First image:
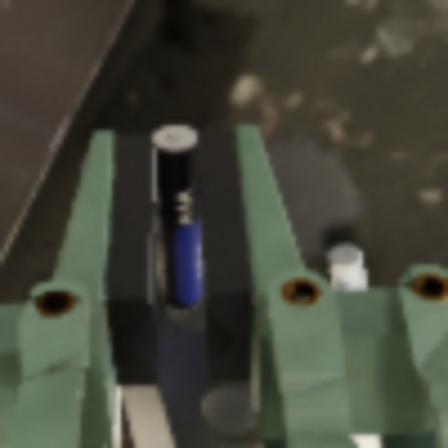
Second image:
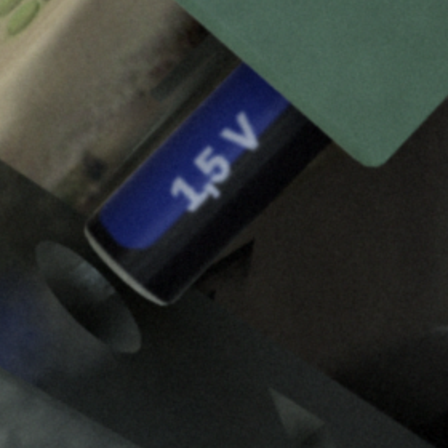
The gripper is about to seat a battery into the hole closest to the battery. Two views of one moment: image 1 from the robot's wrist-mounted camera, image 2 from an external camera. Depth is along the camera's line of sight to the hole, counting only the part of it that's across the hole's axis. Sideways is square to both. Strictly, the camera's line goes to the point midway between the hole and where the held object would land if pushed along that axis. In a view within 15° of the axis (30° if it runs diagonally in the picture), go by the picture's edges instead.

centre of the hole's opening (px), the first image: (193, 312)
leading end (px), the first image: (182, 297)
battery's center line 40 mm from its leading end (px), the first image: (175, 150)
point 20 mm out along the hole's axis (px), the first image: (209, 246)
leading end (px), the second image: (121, 269)
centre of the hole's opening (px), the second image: (89, 296)
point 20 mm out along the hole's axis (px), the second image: (256, 149)
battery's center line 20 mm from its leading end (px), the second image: (281, 106)
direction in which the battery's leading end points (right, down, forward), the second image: [-0.71, 0.70, 0.06]
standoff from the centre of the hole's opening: 3 mm
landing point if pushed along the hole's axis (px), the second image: (100, 289)
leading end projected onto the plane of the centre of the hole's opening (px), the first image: (180, 306)
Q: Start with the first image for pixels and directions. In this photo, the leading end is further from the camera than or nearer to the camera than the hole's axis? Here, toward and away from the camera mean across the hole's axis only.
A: further
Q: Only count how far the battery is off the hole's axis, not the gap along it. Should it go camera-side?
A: Yes.
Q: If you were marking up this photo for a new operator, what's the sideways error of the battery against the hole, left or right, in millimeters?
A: Left, 3 mm
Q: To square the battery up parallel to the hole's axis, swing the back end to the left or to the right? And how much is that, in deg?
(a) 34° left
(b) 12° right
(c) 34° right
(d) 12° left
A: b
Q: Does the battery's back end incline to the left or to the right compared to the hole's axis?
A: left
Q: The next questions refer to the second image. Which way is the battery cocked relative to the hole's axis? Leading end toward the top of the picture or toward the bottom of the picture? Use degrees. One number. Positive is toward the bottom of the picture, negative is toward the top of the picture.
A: 4
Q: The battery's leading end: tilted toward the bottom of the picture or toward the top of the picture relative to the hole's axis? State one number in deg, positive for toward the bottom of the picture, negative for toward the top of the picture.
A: 4
